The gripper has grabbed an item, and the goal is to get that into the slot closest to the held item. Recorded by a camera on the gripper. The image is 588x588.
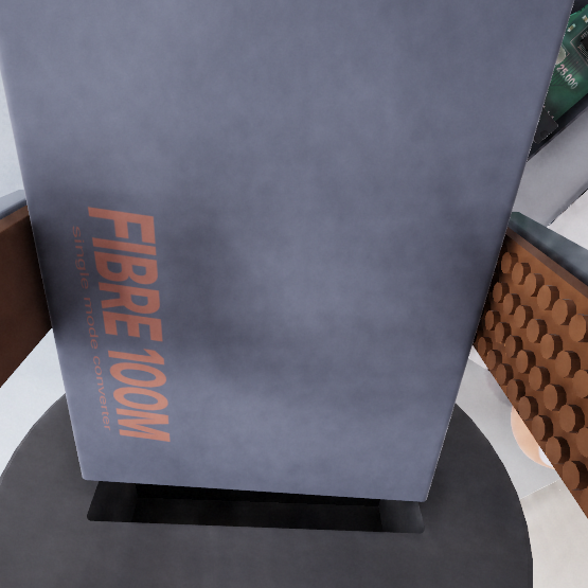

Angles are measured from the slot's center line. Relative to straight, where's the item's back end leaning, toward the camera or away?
It's leaning away from the camera.

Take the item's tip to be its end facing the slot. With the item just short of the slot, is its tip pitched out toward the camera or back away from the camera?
Out toward the camera

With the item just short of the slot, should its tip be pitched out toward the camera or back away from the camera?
Back away from the camera

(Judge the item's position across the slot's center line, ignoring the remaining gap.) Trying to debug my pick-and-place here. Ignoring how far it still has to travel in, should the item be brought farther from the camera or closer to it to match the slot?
Farther

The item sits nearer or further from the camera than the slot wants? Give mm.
Nearer, 3.0 mm.
